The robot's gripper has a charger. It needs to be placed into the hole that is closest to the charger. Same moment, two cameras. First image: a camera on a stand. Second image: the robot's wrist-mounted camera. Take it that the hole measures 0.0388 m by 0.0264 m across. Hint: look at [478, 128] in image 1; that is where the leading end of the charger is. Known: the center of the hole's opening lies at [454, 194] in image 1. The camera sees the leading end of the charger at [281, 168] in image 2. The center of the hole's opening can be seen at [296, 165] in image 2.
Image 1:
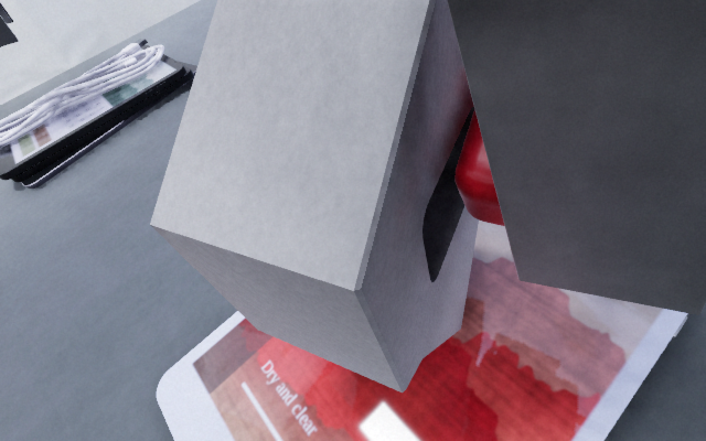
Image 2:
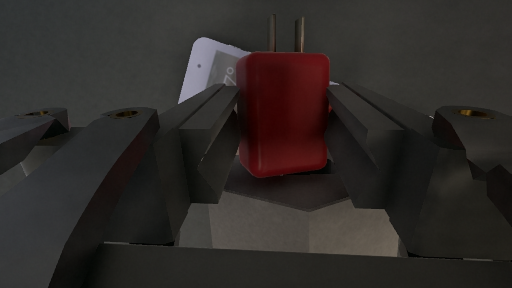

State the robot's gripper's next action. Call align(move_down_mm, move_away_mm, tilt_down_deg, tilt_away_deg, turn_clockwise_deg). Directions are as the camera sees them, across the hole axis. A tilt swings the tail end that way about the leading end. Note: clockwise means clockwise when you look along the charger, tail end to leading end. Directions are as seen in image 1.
align(14.9, 3.7, -1, 1, 22)
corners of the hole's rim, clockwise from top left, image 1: [476, 96], [475, 177], [431, 292], [420, 220]
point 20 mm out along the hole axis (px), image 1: [548, 210]
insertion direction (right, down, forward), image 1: [-0.87, -0.20, 0.45]
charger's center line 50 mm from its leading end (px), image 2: [281, 52]
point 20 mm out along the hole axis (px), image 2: [295, 127]
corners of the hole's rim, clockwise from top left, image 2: [260, 159], [329, 157], [342, 173], [256, 175]
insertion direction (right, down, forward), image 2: [0.06, 0.97, 0.22]
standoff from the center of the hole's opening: 3.5 mm
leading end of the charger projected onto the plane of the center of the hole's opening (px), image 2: [282, 175]
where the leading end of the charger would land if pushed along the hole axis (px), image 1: [462, 127]
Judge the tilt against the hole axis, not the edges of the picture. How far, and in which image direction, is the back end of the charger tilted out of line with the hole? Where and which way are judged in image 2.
2° to the right
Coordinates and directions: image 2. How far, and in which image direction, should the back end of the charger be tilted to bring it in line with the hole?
2° to the left
